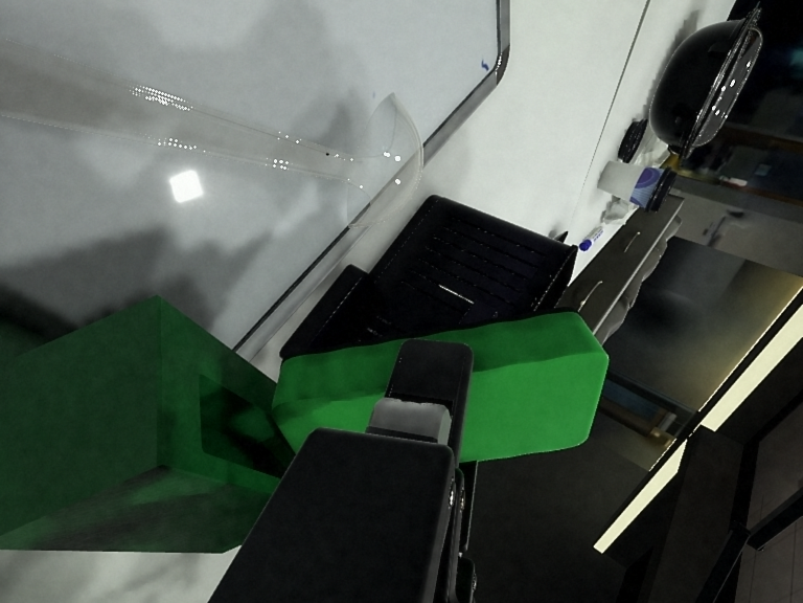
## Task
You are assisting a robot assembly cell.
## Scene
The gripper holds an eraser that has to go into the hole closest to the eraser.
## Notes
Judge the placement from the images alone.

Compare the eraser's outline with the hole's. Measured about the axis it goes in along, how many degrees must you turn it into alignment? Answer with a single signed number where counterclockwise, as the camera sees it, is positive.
+15 degrees
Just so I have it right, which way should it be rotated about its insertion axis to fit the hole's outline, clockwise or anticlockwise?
Anticlockwise
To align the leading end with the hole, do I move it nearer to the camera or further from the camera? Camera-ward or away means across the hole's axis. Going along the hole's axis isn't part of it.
nearer
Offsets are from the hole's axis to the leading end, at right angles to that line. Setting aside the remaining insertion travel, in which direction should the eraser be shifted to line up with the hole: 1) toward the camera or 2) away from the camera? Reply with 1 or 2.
1
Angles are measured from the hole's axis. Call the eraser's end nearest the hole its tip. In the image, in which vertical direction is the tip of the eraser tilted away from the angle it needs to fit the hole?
Up
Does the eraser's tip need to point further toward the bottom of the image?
Yes
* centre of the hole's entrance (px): [257, 436]
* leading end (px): [296, 425]
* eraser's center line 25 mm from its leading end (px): [365, 414]
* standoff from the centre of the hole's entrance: 6 mm
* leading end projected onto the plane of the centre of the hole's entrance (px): [281, 432]
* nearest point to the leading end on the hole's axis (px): [275, 429]
